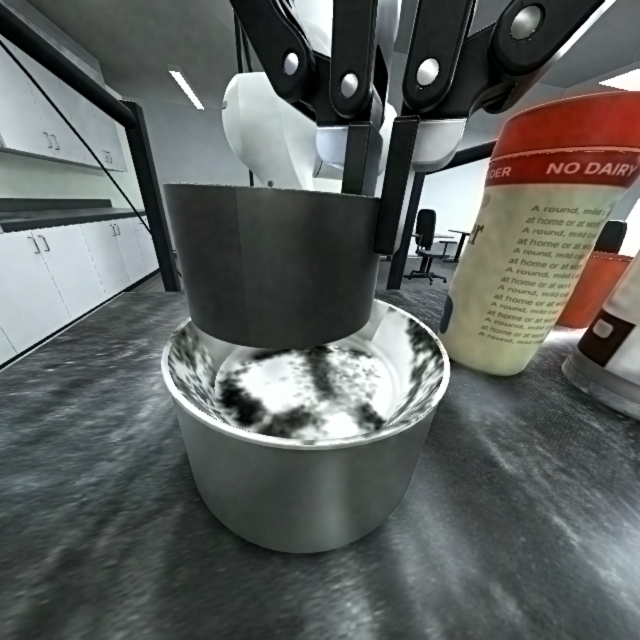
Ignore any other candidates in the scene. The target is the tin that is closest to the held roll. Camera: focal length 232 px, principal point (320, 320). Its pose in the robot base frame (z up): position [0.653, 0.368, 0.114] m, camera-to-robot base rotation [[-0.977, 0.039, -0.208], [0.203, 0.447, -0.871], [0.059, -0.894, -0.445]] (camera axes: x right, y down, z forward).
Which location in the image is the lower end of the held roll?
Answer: (285, 301)
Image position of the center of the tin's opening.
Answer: (310, 328)
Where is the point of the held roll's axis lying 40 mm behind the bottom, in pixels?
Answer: (283, 216)
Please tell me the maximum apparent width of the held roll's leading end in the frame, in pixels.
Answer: 181 px
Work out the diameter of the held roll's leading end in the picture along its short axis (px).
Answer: 72 px
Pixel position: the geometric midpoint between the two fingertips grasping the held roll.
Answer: (369, 246)
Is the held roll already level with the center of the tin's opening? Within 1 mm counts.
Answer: No
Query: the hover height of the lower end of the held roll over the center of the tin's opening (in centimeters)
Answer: 0.64 cm
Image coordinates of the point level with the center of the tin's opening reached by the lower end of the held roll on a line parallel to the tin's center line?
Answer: (285, 313)
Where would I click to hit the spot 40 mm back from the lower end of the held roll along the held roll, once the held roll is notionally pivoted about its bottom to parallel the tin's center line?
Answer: (284, 216)
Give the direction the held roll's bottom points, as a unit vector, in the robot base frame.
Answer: [-0.01, 0.00, -1.00]
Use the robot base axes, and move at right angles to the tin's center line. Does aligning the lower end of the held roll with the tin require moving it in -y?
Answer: No
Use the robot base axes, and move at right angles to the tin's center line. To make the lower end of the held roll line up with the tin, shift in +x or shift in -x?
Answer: -x
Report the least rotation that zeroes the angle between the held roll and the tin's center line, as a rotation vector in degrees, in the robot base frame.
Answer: [0, -1, 0]
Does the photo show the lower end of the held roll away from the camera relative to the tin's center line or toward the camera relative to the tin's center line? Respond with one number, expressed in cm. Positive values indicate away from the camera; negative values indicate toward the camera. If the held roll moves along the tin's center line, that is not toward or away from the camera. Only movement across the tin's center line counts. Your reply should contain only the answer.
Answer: 1.67
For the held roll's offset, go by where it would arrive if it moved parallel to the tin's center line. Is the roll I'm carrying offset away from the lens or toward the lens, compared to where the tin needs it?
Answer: It's offset away from the lens.
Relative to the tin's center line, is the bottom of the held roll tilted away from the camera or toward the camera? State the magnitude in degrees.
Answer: 0°
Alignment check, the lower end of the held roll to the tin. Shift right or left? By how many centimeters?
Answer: Right, 1.26 cm
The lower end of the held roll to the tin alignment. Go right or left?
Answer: Right
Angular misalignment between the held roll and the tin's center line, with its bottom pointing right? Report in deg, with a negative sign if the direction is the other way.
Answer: 1
